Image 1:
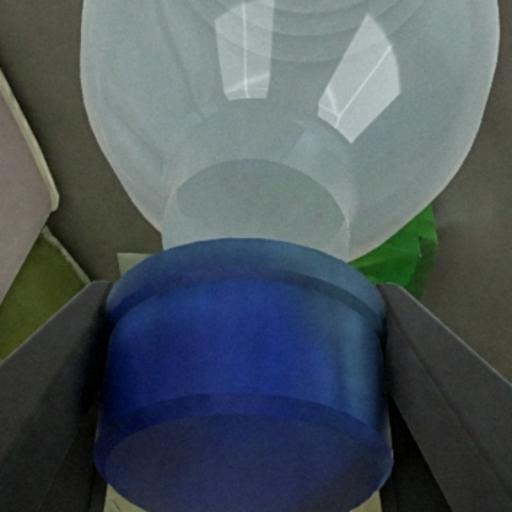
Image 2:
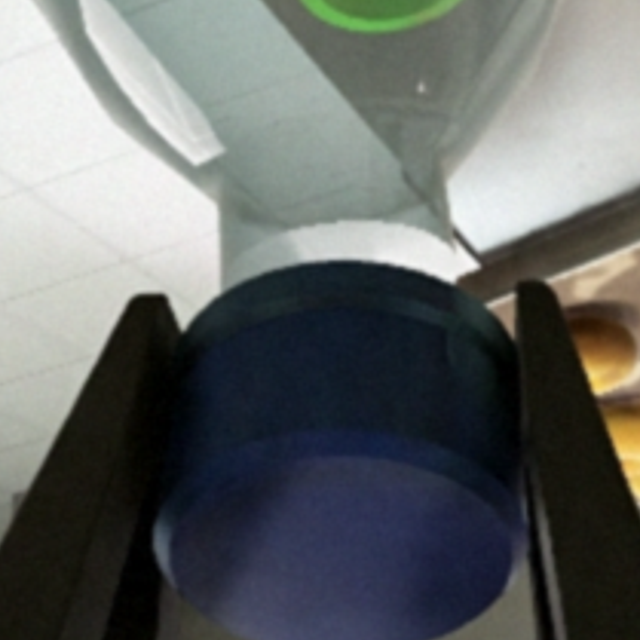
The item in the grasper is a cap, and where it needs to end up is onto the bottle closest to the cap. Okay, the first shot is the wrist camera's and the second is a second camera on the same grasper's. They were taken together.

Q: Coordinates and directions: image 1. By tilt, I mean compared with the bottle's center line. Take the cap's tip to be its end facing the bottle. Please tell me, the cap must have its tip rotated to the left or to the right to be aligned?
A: To the right.

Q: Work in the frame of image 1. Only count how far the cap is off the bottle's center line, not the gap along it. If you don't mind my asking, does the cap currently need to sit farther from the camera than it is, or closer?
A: closer

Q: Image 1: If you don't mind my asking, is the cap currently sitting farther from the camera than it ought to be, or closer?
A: farther

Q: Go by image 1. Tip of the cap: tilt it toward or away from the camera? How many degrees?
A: Away, 16.9°
